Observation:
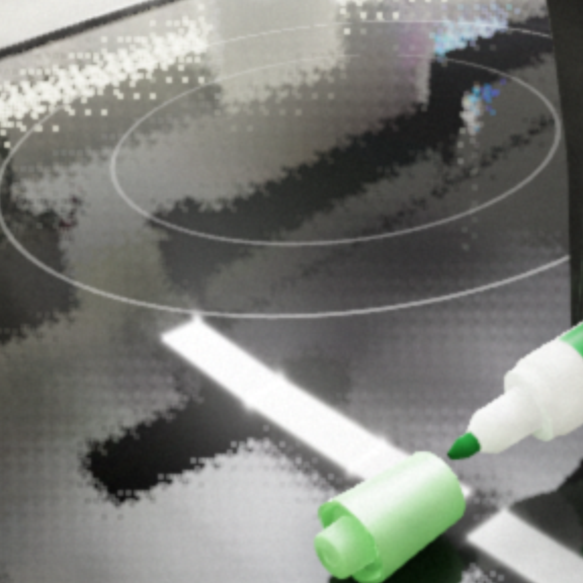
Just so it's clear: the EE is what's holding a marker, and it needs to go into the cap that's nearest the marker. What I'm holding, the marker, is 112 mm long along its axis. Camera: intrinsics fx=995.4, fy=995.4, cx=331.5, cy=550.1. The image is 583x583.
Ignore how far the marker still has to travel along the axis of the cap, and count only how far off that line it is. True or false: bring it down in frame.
True
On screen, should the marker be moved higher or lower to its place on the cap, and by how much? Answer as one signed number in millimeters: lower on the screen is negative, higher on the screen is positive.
-3 mm
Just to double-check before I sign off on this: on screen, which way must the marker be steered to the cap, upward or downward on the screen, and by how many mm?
Downward, 3 mm
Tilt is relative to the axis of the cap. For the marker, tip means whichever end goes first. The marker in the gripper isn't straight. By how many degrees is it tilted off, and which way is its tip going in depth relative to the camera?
16°, tip away from the camera
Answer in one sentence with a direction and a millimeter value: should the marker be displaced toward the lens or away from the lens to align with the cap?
It should be displaced 4 mm away from the lens.
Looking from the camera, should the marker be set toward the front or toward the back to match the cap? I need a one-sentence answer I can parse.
It should be set toward the back.
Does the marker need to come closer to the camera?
No.
